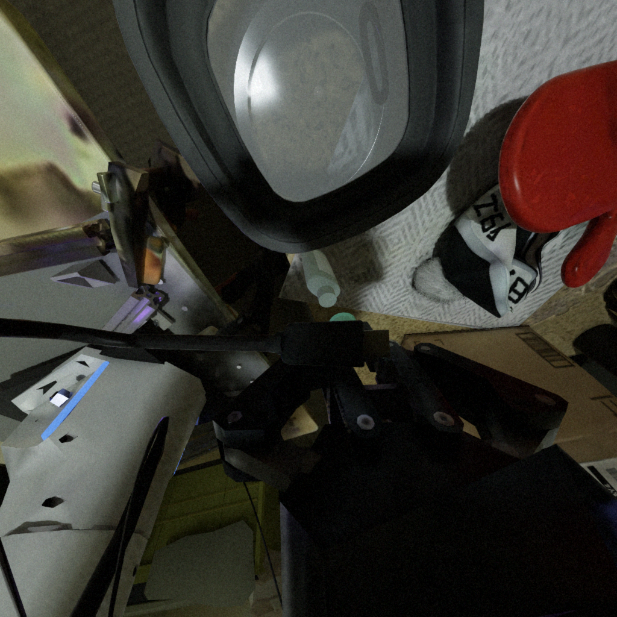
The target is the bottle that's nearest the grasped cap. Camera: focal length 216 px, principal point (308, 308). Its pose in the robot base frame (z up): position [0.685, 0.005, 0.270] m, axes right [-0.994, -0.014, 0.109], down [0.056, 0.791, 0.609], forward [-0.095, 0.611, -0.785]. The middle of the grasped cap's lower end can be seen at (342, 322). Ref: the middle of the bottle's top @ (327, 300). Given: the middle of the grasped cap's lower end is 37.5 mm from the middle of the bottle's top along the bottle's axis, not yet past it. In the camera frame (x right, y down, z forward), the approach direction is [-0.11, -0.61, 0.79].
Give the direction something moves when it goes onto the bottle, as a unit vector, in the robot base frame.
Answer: [0.00, 0.00, -1.00]

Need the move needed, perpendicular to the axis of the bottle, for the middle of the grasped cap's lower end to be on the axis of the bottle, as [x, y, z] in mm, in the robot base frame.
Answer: [5.1, 3.6, 0.0]

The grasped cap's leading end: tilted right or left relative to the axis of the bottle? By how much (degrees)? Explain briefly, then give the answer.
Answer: Leading end at (342, 322)
10 mm back along its center line: (344, 331)
If it were straight, that would be at (345, 331)
The difference has a component of 0.7 px left
At about 1.28 px/mm, that's 0.7 / 1.28 = 0.5 mm
Its tail end leans asin(0.5 / 10) = 3° that way, so its leading end points right
Answer: right, 3°

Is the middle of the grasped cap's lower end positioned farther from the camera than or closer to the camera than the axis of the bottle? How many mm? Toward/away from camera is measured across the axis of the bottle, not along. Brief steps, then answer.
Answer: Leading end at (342, 322), bottle at (327, 300)
Gap along the axis ≈ 37.5 mm
Pushed straight on, it lands at (333, 296)
Its miss has a component of 1.5 px closer to the camera
Scale that way ≈ 0.83 px/mm
Offset = 1.5 / 0.83 = 1.8 mm
Answer: closer, 1.8 mm

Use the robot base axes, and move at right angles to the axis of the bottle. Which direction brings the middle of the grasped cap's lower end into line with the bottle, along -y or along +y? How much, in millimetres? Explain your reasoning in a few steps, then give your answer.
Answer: Move right ≈ -6.0 mm, along [-0.94, -0.33, 0.00]
Move farther from the camera ≈ 1.8 mm, along [-0.33, 0.94, 0.00]
y: -6.0 × -0.33 + 1.8 × 0.94 = 3.7 mm
Answer: +y, 3.7 mm

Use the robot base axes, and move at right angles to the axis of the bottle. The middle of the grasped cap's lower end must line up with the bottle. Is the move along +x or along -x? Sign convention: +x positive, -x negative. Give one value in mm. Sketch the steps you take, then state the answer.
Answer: Move right ≈ -6.0 mm, along [-0.94, -0.33, 0.00]
Move farther from the camera ≈ 1.8 mm, along [-0.33, 0.94, 0.00]
x: -6.0 × -0.94 + 1.8 × -0.33 = 5.0 mm
Answer: 5.0

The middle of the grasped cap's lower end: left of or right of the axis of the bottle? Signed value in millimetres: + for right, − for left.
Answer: 6.0

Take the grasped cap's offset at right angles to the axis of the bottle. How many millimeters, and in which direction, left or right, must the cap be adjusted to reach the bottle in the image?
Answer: 6.0 mm, left

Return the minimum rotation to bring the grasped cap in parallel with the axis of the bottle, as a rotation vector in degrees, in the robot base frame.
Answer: [0, -3, 0]

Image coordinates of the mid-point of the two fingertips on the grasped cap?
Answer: (344, 334)

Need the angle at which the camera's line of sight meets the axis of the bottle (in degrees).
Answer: 37°
